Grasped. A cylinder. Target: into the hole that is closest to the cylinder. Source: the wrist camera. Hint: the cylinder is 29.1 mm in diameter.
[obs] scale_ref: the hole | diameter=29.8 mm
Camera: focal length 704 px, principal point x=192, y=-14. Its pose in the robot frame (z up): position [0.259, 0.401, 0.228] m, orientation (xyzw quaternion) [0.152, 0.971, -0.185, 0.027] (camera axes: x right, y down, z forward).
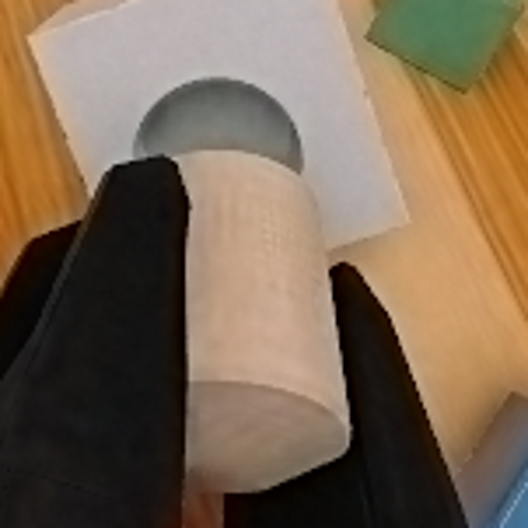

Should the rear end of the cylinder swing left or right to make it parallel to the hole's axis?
right
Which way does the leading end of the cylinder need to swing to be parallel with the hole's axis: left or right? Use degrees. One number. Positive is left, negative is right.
+1.9
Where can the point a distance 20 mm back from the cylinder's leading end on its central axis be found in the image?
x=219, y=352
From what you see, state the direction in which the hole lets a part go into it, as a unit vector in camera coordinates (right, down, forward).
[0.02, -0.13, 0.99]
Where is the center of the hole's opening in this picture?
x=217, y=161
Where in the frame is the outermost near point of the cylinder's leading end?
x=214, y=146
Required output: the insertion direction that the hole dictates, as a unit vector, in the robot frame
[-0.06, -0.48, -0.88]
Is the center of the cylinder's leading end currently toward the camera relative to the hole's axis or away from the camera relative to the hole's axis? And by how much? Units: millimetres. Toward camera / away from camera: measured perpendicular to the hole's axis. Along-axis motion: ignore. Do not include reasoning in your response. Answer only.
0.2 mm away
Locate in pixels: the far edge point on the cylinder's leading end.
x=222, y=272
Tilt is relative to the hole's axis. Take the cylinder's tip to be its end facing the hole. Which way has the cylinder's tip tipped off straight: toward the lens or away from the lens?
Toward the lens, by 27.7°.
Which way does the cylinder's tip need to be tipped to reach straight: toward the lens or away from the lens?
Away from the lens, by 27.7°.
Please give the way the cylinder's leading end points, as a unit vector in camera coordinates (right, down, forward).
[0.03, -0.58, 0.81]
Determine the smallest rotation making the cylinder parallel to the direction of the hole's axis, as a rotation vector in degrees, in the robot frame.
[26, -9, 3]
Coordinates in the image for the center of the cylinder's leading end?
x=218, y=215
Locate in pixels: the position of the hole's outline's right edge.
x=303, y=157
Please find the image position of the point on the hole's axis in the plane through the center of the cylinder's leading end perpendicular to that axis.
x=219, y=213
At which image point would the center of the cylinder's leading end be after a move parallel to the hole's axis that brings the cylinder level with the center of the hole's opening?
x=216, y=162
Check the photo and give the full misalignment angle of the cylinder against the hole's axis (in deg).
27.7
